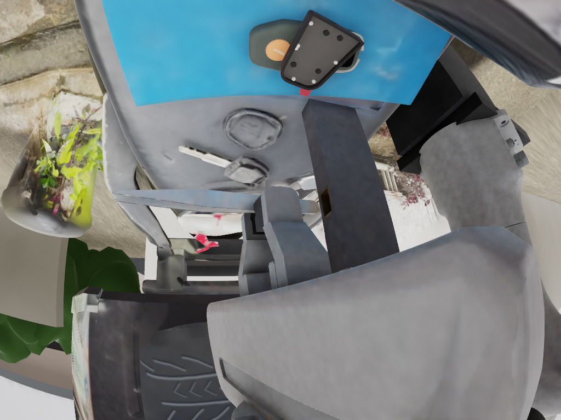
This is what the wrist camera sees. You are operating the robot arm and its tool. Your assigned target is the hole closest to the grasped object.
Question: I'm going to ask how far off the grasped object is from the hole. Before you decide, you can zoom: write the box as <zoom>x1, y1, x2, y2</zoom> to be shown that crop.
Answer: <zoom>270, 160, 370, 260</zoom>
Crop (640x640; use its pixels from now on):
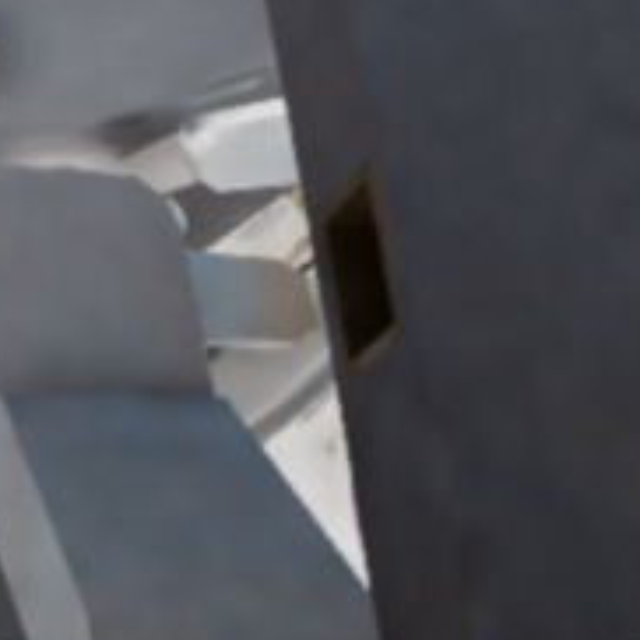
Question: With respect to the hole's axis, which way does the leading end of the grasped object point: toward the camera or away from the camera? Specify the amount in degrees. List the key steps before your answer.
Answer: Leading end at (308, 305)
10 mm back along its center line: (216, 299)
If it were straight, that would be at (206, 301)
The difference has a component of 7.9 px toward the camera
At about 4.47 px/mm, that's 7.9 / 4.47 = 1.8 mm
Its tail end leans asin(1.8 / 10) = 10° that way, so its leading end points away from the camera
Answer: Away, 10°
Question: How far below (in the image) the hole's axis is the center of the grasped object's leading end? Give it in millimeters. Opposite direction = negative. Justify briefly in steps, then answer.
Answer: Leading end at (308, 305), hole at (358, 271)
Gap along the axis ≈ 2.3 mm
Pushed straight in, it lands at (330, 306)
Its miss has a component of 36.8 px down in the image
Scale that way ≈ 11.17 px/mm
Offset = 36.8 / 11.17 = 3.3 mm
Answer: 3.3
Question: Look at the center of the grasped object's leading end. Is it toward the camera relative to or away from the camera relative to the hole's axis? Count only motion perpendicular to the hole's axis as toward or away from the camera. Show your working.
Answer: Leading end at (308, 305), hole at (358, 271)
Gap along the axis ≈ 2.3 mm
Pushed straight in, it lands at (330, 306)
Its miss has a component of 25.8 px away from the camera
Scale that way ≈ 5.18 px/mm
Offset = 25.8 / 5.18 = 5.0 mm
Answer: Away
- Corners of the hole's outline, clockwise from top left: (366, 178), (394, 323), (350, 363), (324, 223)
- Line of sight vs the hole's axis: 62°
